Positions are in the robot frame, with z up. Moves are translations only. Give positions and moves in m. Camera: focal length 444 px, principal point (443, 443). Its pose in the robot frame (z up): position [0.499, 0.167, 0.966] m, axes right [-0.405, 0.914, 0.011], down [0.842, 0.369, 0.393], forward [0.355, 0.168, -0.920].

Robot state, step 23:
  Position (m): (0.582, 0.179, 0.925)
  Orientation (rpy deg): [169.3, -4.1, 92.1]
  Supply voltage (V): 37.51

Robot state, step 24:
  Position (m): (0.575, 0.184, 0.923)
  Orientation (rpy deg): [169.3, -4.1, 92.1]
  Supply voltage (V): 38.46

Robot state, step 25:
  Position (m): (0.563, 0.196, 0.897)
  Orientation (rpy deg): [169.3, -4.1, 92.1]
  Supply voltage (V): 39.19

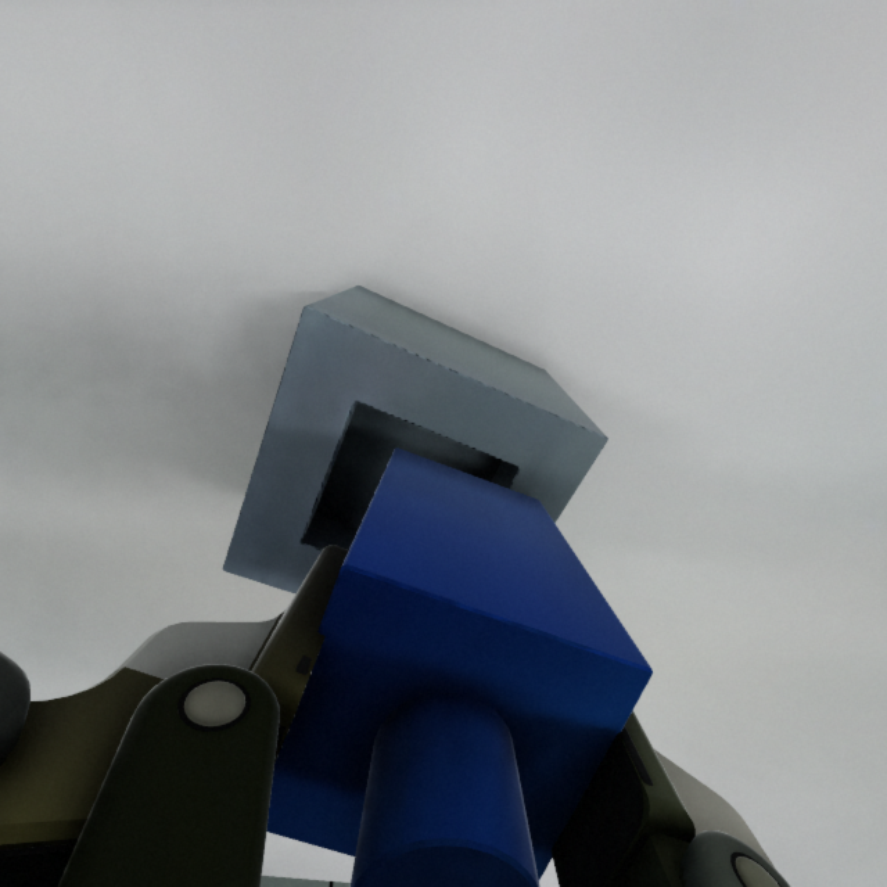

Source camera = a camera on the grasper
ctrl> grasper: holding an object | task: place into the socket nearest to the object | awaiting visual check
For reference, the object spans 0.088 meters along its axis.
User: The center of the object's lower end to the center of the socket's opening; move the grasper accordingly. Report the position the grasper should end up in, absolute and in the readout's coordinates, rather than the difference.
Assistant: (0.560, 0.183, 0.890)
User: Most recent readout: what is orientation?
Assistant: [169.3, -4.1, 92.1]
